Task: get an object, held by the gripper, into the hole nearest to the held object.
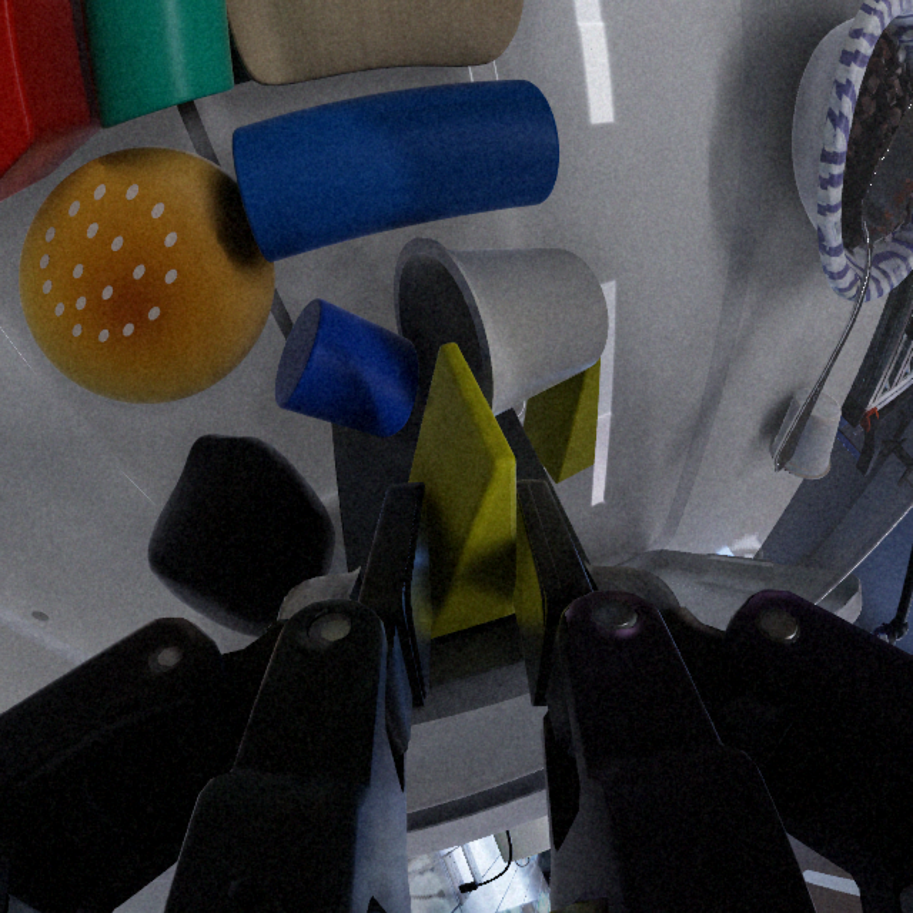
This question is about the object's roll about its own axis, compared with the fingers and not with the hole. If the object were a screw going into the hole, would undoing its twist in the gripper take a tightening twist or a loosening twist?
It would take a tightening twist of 13 degrees.

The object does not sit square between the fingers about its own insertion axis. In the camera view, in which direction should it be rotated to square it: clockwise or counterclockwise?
Clockwise

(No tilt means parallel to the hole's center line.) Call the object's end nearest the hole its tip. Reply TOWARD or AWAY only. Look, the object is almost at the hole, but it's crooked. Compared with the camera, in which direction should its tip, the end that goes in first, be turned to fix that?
AWAY

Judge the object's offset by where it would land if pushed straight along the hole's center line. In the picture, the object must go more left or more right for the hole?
More right

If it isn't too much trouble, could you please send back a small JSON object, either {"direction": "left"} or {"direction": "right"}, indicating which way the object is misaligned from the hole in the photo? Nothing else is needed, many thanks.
{"direction": "left"}
